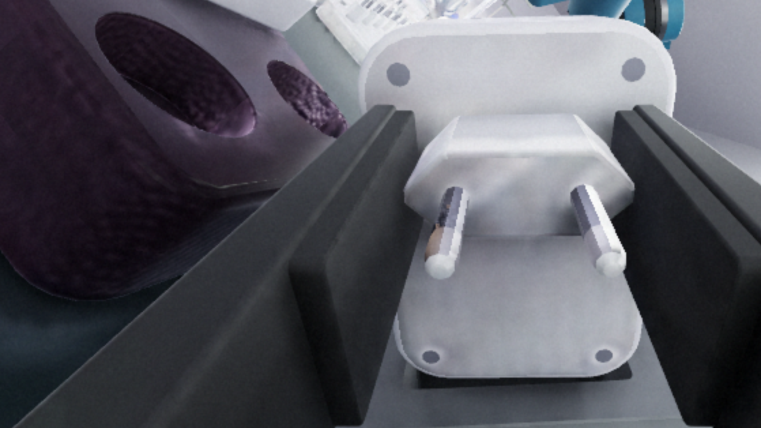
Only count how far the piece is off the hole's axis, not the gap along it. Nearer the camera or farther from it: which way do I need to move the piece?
Farther from it.
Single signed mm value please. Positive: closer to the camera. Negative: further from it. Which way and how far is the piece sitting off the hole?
1.9
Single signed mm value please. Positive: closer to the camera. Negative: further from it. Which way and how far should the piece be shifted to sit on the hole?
-1.9
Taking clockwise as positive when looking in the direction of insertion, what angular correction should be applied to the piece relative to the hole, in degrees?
-4°
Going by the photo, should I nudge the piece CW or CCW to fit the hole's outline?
Nudge it 4° CCW.
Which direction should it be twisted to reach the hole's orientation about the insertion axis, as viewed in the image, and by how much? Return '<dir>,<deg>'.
counterclockwise,4
